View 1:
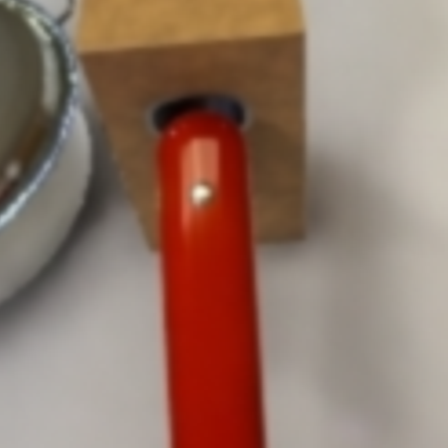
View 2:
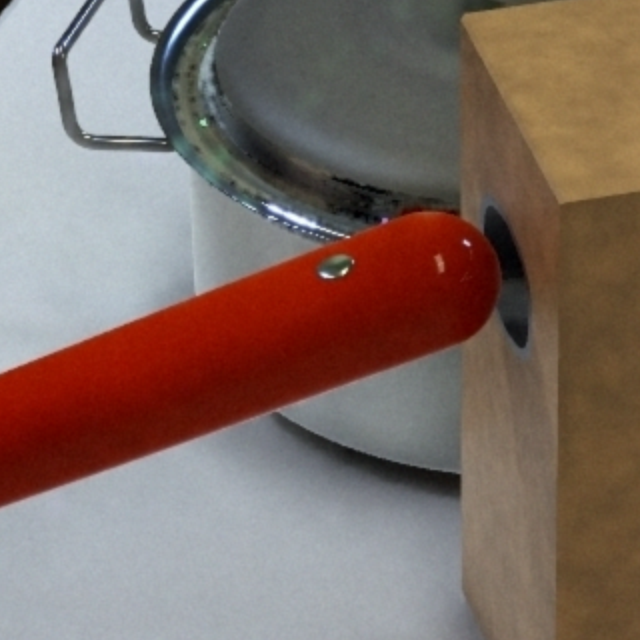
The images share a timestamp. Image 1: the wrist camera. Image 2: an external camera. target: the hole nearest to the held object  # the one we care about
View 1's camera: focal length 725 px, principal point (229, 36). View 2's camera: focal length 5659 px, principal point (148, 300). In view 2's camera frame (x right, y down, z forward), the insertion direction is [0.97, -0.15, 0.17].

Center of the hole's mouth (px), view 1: (198, 118)
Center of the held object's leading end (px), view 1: (200, 112)
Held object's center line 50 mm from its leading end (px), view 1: (216, 387)
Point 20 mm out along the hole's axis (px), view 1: (200, 205)
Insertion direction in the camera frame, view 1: [-0.05, -0.74, 0.67]
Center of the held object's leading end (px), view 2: (496, 255)
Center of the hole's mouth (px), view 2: (505, 276)
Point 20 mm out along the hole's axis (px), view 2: (340, 302)
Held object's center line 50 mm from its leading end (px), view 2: (95, 407)
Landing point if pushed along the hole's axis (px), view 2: (507, 253)
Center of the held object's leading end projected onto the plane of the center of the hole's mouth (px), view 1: (200, 107)
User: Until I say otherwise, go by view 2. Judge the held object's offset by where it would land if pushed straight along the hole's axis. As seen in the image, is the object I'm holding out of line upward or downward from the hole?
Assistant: upward
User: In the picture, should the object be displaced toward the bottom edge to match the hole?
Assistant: Yes
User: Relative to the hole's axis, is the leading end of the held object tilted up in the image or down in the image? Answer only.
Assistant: Up
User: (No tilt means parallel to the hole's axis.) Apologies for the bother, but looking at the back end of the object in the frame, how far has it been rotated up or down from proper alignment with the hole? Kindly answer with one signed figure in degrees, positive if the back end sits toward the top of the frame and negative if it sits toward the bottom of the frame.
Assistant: -12.0°
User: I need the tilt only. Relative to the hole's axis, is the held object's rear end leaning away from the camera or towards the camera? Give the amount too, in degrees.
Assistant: Away, 7.9°
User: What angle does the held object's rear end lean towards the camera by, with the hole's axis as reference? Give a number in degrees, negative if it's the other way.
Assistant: -7.9
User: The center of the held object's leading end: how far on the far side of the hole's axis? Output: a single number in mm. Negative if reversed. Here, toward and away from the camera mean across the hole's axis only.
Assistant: -2.6
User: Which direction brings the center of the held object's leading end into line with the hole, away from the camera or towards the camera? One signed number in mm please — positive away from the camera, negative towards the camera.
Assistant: 2.6
